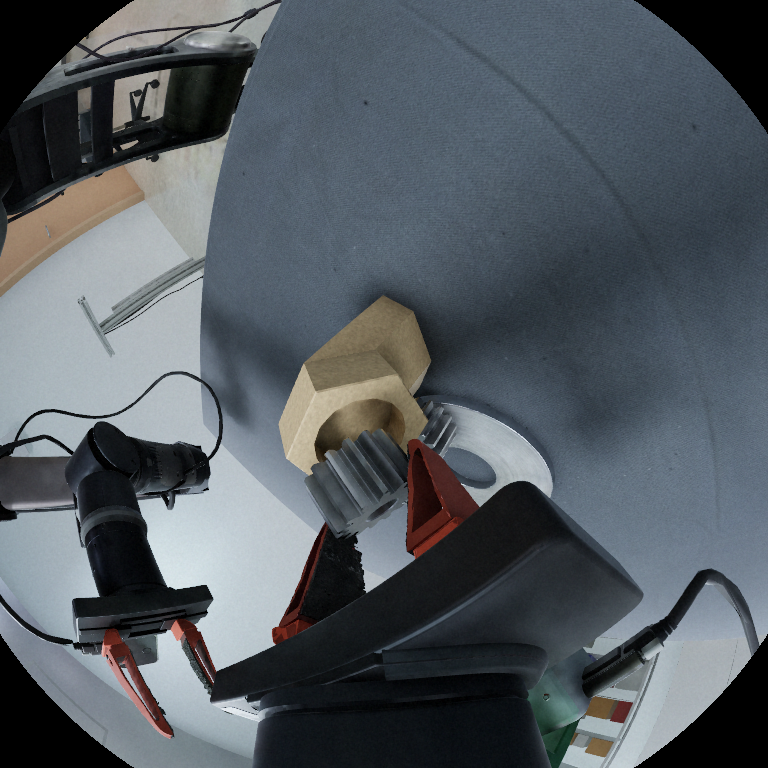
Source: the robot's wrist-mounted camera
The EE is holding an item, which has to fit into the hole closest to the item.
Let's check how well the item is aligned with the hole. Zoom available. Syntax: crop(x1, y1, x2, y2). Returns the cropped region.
crop(230, 310, 480, 560)
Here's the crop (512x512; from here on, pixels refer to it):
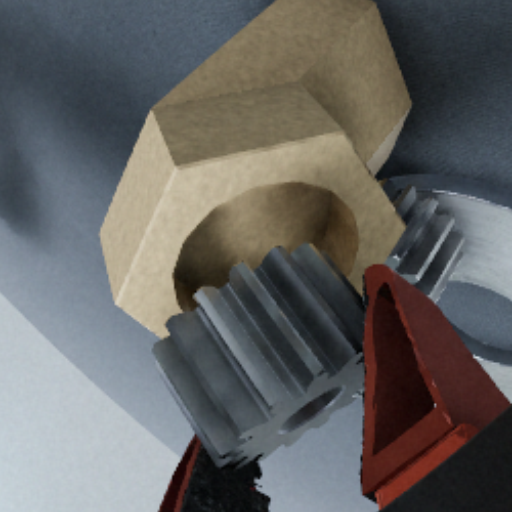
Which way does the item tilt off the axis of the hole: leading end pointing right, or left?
Left
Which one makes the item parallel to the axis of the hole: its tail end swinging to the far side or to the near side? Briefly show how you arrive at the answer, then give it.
If it were straight, the item would be seen about 47° from end-on
It's seen about 68° from end-on
Its tail end leans 68 - 47 = 21° to the far side, so its leading end points to the near side
So: Near side
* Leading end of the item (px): (241, 311)
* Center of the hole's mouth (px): (269, 266)
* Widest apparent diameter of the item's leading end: 203 px
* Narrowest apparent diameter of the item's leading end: 78 px
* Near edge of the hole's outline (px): (236, 194)
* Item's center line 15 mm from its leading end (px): (282, 369)
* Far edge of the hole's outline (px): (297, 324)
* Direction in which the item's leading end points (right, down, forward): [-0.57, -0.66, 0.49]
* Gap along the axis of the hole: 9.4 mm
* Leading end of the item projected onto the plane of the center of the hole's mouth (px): (228, 283)
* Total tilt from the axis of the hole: 23 degrees
